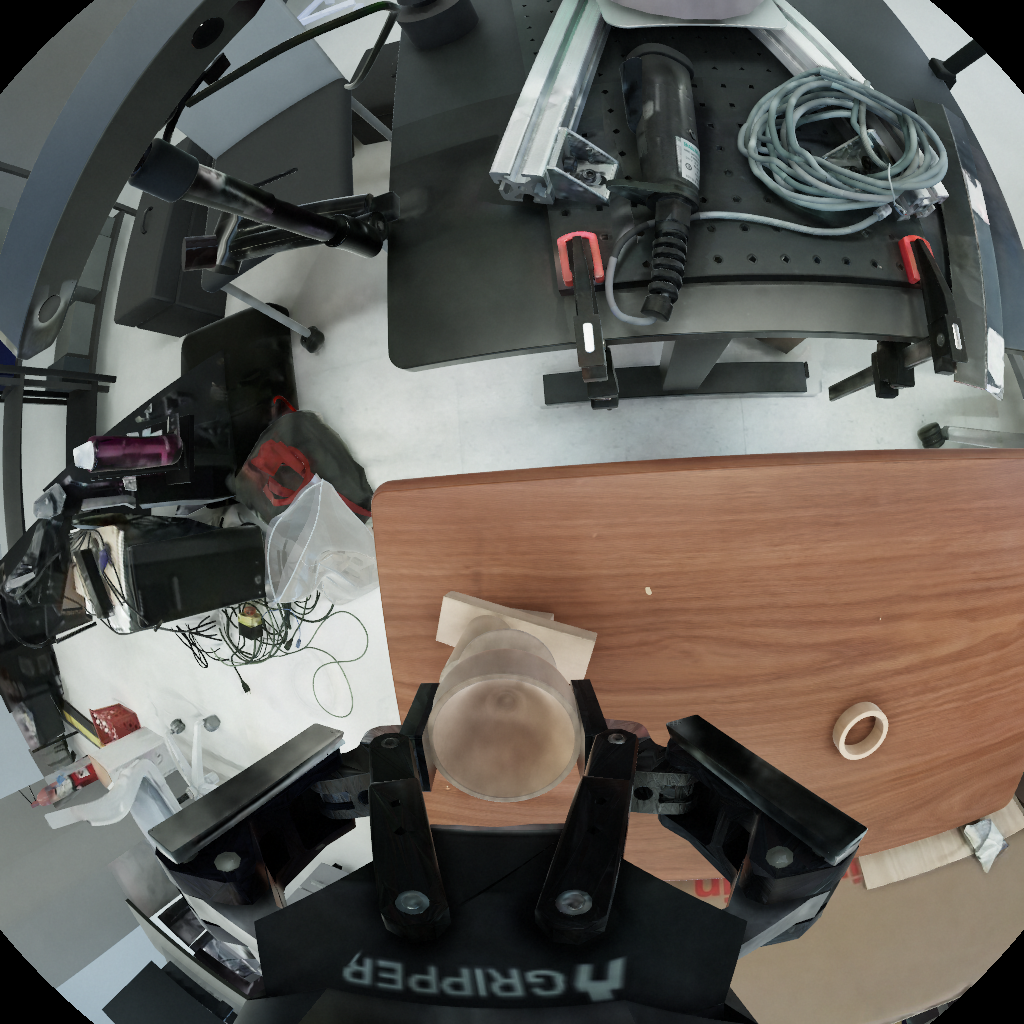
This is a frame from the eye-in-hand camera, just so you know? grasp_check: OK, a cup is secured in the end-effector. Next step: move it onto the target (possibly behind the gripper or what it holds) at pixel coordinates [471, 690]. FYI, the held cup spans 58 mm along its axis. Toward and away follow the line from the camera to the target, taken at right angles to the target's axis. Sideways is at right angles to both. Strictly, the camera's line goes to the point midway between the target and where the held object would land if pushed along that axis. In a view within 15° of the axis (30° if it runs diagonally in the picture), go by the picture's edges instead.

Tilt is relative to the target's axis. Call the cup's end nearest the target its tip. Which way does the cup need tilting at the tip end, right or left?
Right

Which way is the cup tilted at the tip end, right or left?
Left

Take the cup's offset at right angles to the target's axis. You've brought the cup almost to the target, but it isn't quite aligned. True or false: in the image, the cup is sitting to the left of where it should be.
False

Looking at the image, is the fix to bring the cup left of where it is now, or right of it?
The fix is to bring it left.

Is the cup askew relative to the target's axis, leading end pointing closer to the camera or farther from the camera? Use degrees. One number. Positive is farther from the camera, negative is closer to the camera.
12

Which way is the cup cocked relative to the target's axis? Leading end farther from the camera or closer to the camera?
Farther

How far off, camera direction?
20.7 mm too close to the camera.
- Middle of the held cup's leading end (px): (506, 674)
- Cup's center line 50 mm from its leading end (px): (503, 731)
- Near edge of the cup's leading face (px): (533, 634)
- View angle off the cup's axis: 21°
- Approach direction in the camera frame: [0.26, -0.09, 0.96]
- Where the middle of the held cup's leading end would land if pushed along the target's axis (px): (510, 669)
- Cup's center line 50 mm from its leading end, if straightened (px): (463, 737)
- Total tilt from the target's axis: 15°
